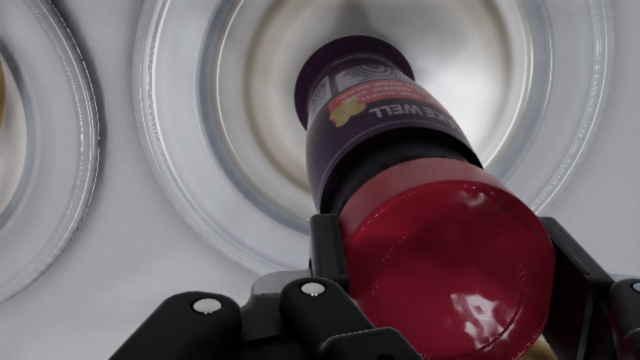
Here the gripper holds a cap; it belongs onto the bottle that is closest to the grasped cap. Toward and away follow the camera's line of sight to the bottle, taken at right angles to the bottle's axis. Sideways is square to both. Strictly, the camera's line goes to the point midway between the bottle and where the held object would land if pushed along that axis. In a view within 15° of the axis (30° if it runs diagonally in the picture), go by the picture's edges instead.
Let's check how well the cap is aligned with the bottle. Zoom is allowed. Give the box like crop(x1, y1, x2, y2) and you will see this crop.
crop(250, 10, 600, 360)
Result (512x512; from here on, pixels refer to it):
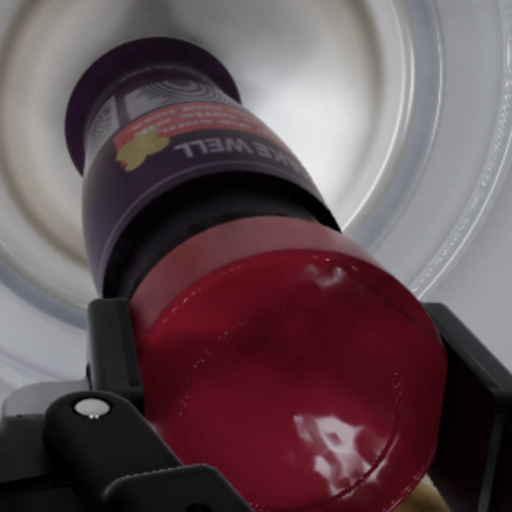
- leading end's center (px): x=262, y=358
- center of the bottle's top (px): x=240, y=317
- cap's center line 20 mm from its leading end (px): x=289, y=410
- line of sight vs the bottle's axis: 33°
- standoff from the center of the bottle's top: 13.9 mm
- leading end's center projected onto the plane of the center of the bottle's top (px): x=243, y=317
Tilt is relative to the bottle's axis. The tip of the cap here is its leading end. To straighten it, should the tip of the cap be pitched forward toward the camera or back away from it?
The tip should be pitched forward toward the camera.
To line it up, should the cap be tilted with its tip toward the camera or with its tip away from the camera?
Tilt it 10° with its tip toward the camera.
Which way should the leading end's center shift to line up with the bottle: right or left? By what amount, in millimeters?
left, 0.4 mm
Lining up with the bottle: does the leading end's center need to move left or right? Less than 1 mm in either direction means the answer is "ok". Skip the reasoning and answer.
ok
